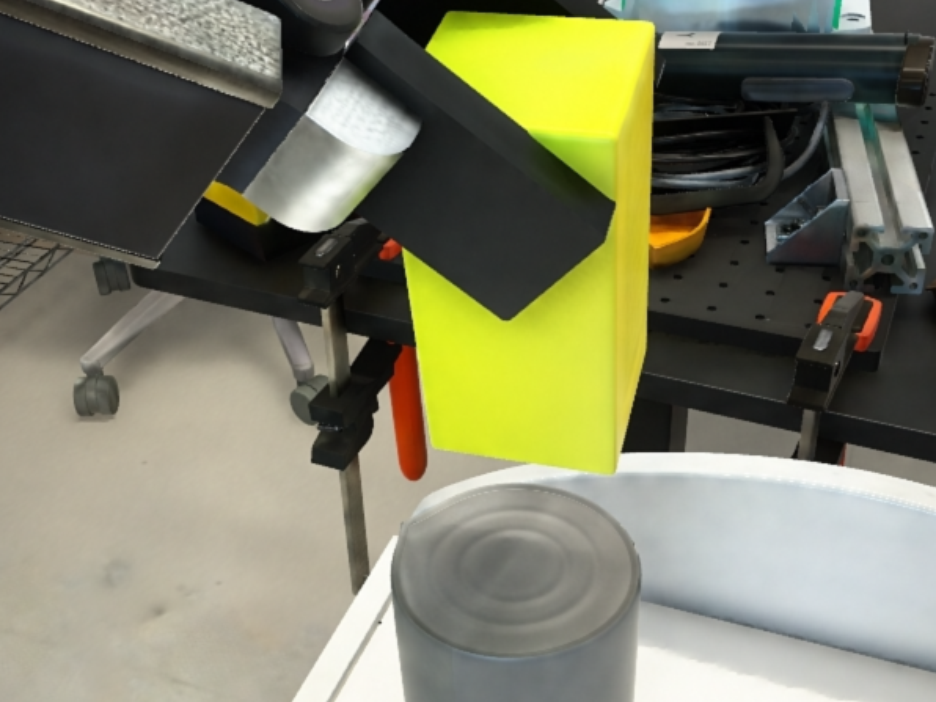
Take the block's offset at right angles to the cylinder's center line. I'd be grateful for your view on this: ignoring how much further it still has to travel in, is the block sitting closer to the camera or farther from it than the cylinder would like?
farther
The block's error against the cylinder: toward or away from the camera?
Away
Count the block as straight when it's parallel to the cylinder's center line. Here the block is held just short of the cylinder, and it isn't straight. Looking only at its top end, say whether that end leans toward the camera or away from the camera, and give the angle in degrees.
Toward the camera, 8°
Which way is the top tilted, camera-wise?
Toward the camera.
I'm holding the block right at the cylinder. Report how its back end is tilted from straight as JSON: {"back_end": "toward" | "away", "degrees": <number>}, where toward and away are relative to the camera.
{"back_end": "toward", "degrees": 8}
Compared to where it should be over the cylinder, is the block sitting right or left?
right
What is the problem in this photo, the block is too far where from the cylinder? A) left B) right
B
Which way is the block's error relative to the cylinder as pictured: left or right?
Right
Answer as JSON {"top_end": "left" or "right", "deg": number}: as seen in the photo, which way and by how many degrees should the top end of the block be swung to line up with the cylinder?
{"top_end": "right", "deg": 2}
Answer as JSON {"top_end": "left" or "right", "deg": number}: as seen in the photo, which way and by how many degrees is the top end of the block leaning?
{"top_end": "left", "deg": 2}
